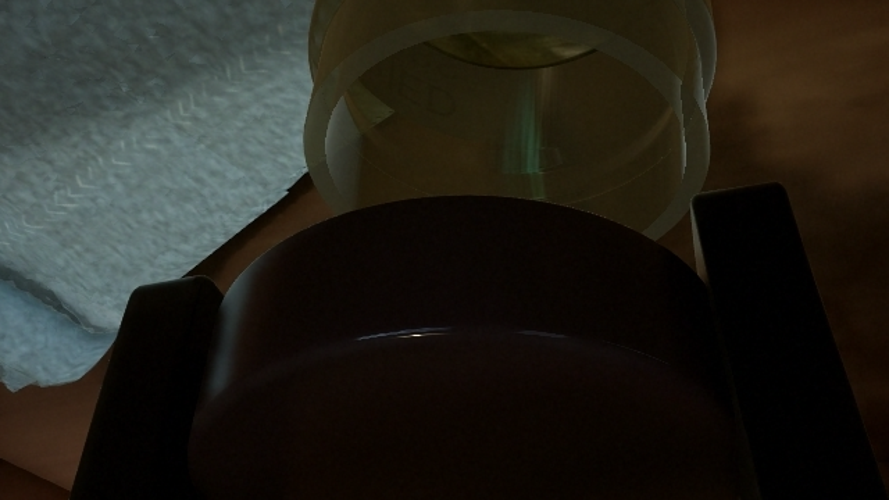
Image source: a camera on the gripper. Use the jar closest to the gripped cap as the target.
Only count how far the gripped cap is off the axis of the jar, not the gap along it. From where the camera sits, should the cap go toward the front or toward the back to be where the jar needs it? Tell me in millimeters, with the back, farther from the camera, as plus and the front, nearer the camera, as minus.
-4.8 mm

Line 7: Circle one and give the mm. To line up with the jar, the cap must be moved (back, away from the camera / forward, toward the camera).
Forward, toward the camera, 4.8 mm

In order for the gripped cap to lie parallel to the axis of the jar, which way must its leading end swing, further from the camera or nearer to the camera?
nearer

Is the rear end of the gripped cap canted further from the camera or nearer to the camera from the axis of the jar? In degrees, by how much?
nearer, 5°
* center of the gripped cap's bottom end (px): [467, 368]
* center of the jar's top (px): [502, 171]
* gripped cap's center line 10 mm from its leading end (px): [467, 472]
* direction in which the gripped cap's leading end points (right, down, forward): [0.02, -0.75, 0.66]
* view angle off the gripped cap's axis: 57°
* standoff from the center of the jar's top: 18.9 mm
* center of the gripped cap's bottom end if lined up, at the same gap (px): [489, 343]
